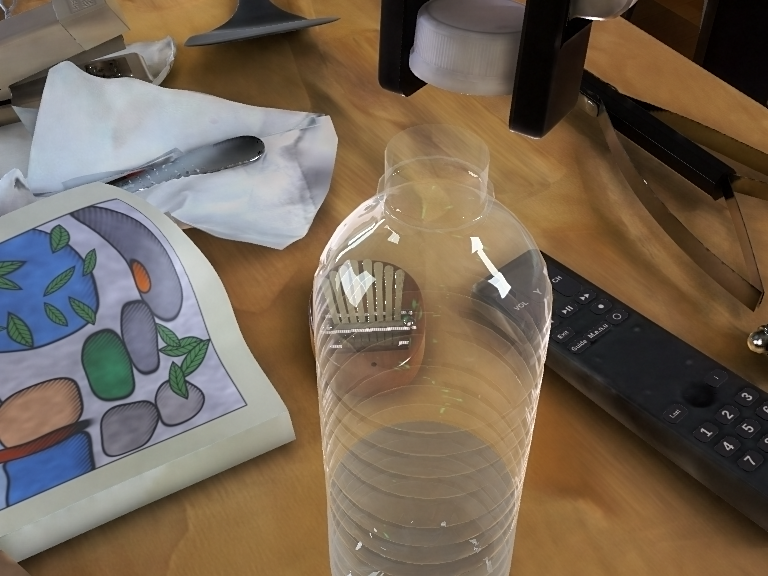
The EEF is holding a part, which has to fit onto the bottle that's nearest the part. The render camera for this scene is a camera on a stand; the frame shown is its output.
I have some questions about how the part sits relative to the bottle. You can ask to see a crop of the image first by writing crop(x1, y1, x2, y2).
crop(250, 0, 550, 300)
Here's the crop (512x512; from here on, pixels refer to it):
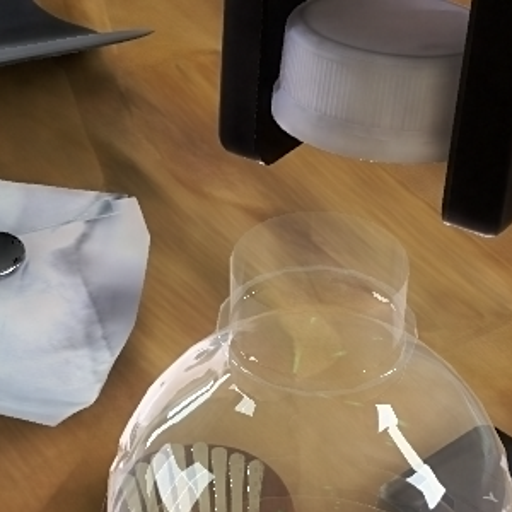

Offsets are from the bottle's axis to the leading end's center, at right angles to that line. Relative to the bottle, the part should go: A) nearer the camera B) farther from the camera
A

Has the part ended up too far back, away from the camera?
Yes

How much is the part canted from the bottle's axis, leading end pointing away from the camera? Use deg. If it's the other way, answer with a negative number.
-10

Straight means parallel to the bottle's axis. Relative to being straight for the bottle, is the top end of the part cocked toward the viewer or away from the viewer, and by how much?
Away from the viewer, 10°

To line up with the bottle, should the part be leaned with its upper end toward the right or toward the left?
Its upper end should be leaned toward the left.

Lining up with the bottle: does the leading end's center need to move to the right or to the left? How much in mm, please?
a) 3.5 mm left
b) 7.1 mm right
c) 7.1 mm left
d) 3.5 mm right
c

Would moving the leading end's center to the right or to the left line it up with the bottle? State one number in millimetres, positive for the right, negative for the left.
-7.1
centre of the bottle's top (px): [316, 321]
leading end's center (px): [384, 118]
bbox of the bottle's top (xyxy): [216, 260, 419, 386]
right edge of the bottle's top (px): [419, 326]
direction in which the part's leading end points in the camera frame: [-0.07, 0.82, 0.57]
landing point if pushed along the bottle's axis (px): [370, 309]
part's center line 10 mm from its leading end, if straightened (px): [389, 45]
